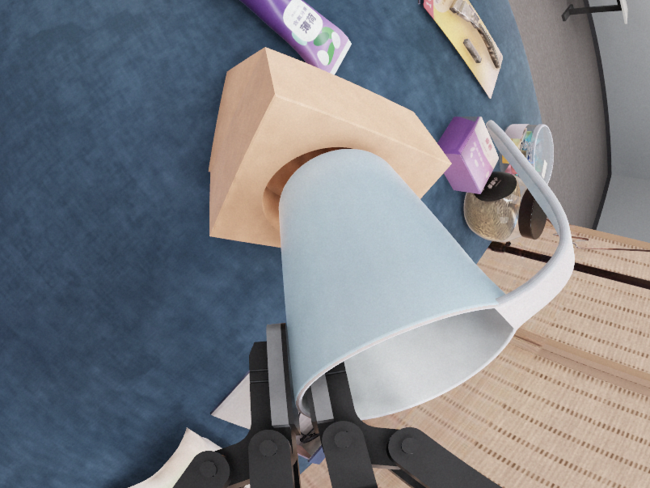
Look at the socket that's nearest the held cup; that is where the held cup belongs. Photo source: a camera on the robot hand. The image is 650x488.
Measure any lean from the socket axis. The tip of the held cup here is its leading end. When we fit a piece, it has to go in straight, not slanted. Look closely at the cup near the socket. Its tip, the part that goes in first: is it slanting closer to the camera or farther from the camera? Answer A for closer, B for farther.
B
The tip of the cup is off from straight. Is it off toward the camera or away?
away
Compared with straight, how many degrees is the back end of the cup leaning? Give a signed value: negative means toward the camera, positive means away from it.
-9°
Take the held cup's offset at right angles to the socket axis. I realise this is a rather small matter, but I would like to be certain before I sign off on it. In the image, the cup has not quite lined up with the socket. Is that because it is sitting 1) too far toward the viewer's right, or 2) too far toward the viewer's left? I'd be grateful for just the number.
1
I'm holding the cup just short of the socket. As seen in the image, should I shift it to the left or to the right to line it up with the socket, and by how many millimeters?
To the left, 7 mm
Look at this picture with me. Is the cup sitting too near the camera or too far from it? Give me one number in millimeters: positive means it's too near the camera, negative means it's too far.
+3 mm
